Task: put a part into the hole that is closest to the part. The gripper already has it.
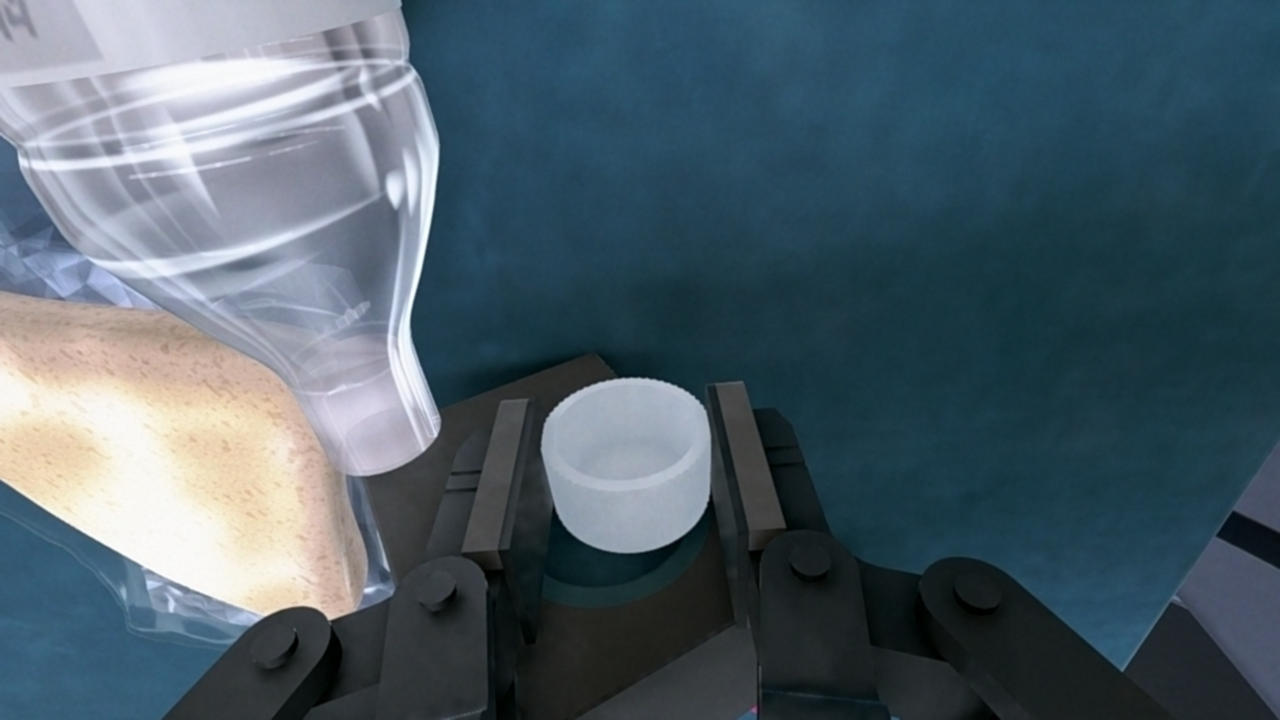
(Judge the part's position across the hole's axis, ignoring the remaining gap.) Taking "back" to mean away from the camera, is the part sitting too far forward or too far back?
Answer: too far back

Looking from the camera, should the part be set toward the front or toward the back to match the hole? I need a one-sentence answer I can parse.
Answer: It should be set toward the front.

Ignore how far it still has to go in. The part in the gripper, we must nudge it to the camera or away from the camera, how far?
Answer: To the camera, 2.0 mm.

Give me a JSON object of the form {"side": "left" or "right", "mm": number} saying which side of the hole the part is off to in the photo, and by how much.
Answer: {"side": "right", "mm": 6.2}

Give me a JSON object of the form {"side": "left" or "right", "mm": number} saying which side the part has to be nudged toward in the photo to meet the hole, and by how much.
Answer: {"side": "left", "mm": 6.2}

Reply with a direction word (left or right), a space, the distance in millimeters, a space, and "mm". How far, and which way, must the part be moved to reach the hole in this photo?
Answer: left 6.2 mm
